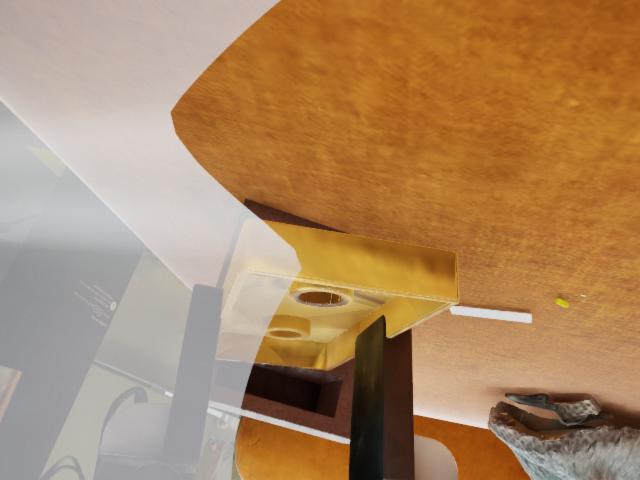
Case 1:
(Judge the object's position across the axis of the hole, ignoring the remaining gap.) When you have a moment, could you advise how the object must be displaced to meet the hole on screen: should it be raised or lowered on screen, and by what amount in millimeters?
Lowered, 8 mm
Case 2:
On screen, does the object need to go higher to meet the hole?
No
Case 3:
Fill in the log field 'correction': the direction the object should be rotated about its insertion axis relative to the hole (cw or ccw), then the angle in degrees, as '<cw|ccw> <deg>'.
cw 10
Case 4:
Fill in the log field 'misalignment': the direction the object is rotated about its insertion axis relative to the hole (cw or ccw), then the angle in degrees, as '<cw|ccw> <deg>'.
ccw 10
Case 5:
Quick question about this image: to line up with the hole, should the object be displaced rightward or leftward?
It should be displaced rightward.
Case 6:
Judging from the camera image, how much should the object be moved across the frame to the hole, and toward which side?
8 mm toward the right
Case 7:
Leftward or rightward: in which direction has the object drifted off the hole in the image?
Leftward
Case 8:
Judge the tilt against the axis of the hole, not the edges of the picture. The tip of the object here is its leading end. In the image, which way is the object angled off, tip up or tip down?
Tip down
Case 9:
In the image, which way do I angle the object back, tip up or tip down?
Tip up
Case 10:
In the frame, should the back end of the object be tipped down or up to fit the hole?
down
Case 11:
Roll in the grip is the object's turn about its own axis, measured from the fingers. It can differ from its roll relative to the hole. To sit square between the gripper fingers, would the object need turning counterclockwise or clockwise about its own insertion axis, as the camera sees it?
Clockwise
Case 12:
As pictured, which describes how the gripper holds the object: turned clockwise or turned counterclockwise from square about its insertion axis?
It's held turned counterclockwise from square.
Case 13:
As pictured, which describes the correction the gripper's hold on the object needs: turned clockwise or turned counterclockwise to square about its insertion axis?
It needs to be turned clockwise.
